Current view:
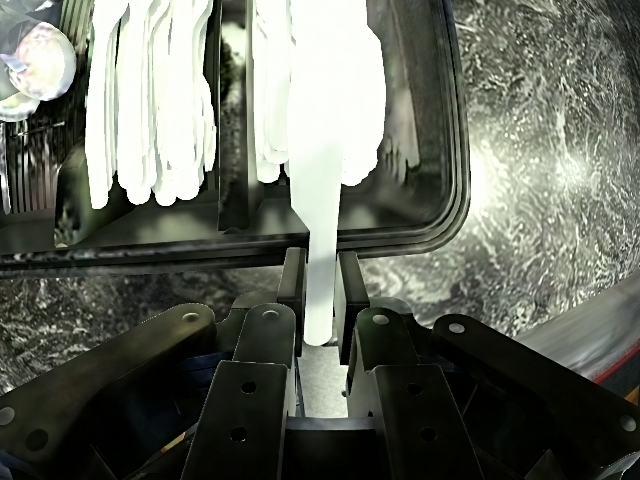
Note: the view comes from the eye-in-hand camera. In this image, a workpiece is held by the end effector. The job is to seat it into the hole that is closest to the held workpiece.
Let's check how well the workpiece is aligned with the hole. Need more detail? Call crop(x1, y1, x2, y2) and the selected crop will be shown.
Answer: crop(260, 270, 380, 390)
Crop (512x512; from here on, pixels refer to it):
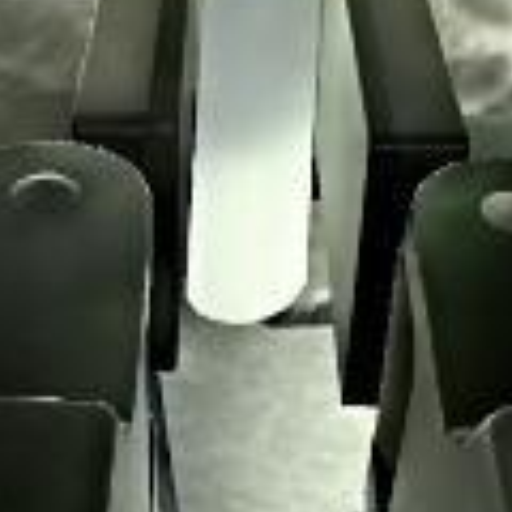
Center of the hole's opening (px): (323, 308)
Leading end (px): (246, 317)
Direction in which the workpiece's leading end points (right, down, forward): [-0.01, 0.77, 0.63]
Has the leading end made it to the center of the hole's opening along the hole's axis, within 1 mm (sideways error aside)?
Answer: Yes
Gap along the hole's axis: 0 mm
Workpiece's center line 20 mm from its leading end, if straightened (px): (250, 221)
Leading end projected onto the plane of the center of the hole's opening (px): (246, 319)
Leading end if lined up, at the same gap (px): (323, 306)
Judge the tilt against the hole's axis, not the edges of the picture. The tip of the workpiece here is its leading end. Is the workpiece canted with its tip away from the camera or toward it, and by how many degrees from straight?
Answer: Tip toward the camera, 3°
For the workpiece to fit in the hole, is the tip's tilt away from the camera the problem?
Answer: No
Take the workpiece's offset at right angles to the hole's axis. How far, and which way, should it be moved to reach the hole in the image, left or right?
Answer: 8 mm right
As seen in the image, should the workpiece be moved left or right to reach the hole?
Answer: Right
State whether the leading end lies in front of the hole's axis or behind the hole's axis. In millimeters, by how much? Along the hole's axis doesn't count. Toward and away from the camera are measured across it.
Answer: 2 mm in front
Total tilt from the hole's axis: 4°
